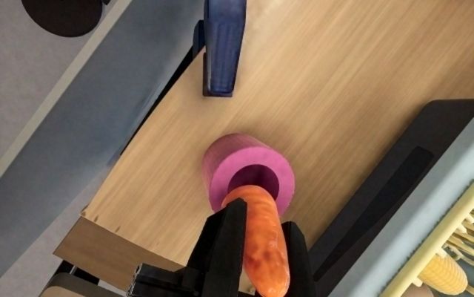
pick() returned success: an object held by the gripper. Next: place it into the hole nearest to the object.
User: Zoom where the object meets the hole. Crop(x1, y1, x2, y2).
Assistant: crop(130, 87, 340, 297)
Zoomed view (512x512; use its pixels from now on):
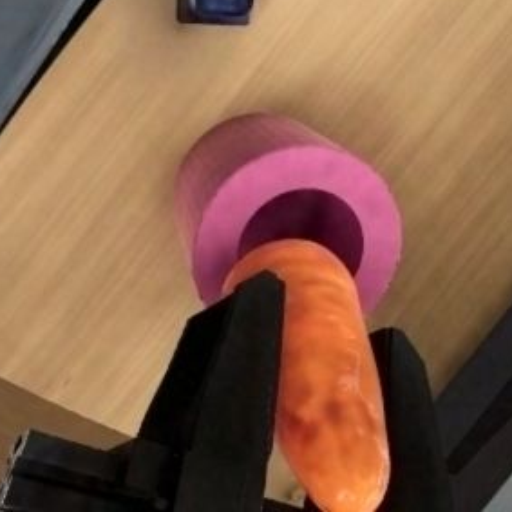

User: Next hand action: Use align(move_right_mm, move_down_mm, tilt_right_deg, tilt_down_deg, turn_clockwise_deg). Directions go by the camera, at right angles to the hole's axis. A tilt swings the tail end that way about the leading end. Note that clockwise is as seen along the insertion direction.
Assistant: align(8.5, -4.4, 4, -10, 0)
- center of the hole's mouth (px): x=301, y=252
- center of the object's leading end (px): x=283, y=290
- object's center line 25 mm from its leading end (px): x=308, y=361
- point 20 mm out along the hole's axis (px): x=327, y=284
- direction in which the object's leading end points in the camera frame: [-0.17, -0.38, 0.91]
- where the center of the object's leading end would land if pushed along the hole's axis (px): x=271, y=270
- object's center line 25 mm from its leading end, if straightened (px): x=316, y=344
